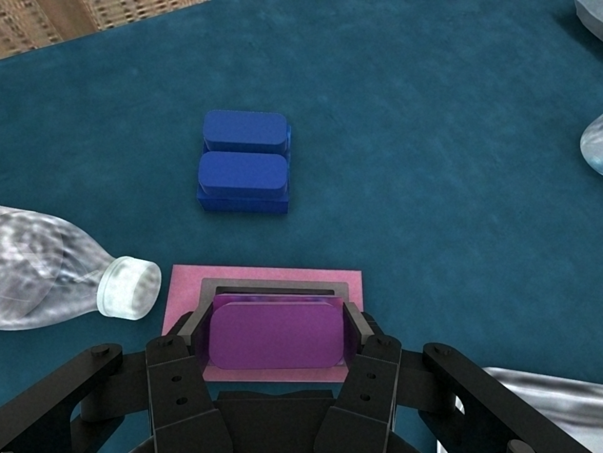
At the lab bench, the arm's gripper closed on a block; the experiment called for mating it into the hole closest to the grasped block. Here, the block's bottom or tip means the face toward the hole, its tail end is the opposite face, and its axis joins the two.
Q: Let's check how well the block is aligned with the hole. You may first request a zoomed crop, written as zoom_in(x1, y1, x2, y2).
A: zoom_in(130, 160, 400, 430)
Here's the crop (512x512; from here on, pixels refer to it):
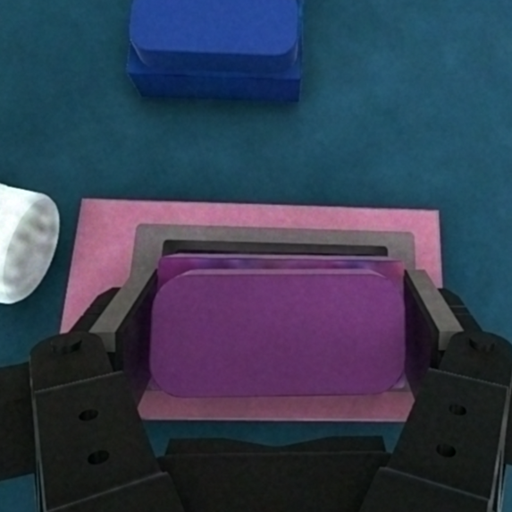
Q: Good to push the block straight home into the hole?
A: No. Tilt the block's tail end 9° up in the image, pivoting on its bottom. Move the block 2.5 mm left. Then slide it straight in.
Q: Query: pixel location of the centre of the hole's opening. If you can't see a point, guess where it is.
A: (274, 306)
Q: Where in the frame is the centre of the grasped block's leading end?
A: (282, 310)
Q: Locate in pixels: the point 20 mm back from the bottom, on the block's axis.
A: (282, 322)
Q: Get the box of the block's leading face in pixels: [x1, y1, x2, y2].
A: [168, 253, 390, 368]
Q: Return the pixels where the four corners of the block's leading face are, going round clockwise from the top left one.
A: (175, 253), (390, 256), (390, 368), (168, 368)
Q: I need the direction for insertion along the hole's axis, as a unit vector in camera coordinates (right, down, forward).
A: [-0.08, 0.34, 0.94]
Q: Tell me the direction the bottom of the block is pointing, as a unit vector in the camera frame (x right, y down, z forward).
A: [-0.07, 0.18, 0.98]
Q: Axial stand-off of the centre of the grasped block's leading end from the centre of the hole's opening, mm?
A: Can't tell exactly when looking along the axis: about 0 to 9 mm. A side view would help.
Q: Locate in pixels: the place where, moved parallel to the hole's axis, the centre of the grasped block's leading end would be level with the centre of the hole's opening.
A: (282, 311)
